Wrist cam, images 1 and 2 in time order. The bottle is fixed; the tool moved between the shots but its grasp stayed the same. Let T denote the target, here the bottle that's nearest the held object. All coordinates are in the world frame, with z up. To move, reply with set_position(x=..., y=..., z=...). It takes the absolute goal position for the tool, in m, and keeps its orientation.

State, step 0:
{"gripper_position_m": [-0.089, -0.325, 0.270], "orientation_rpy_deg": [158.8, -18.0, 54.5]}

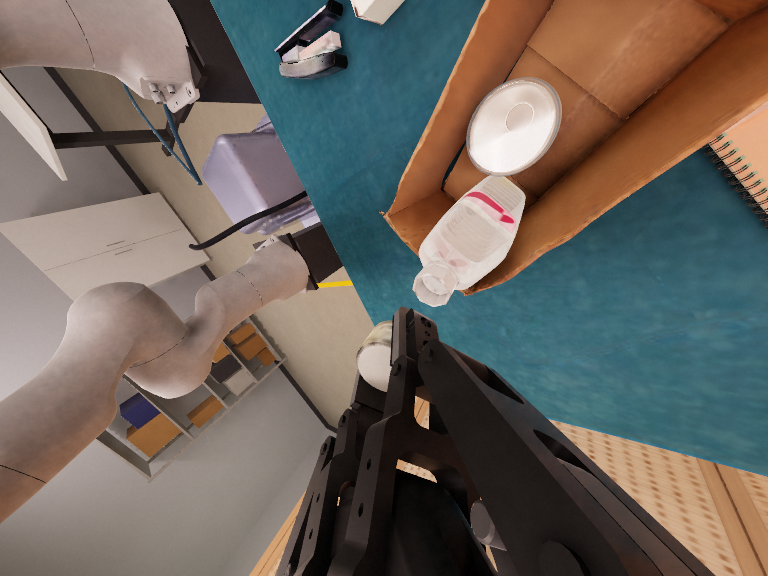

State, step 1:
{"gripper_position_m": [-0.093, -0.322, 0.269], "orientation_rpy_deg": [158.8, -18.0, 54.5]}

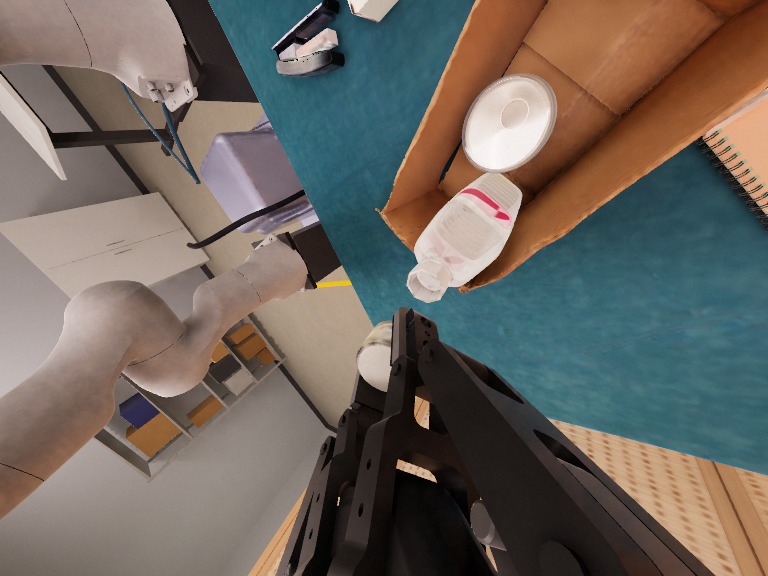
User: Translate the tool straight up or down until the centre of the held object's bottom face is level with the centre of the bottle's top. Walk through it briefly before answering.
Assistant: Now at [-0.093, -0.322, 0.269]
Move by [0.000, 0.000, -0.039]
x: -0.093 + 0.000 = -0.093
y: -0.322 + 0.000 = -0.322
z: 0.269 - 0.039 = 0.230
Answer: set_position(x=-0.093, y=-0.322, z=0.230)
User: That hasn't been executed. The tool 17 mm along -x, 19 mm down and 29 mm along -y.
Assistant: set_position(x=-0.110, y=-0.351, z=0.250)
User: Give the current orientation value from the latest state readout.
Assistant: [158.8, -18.0, 54.5]
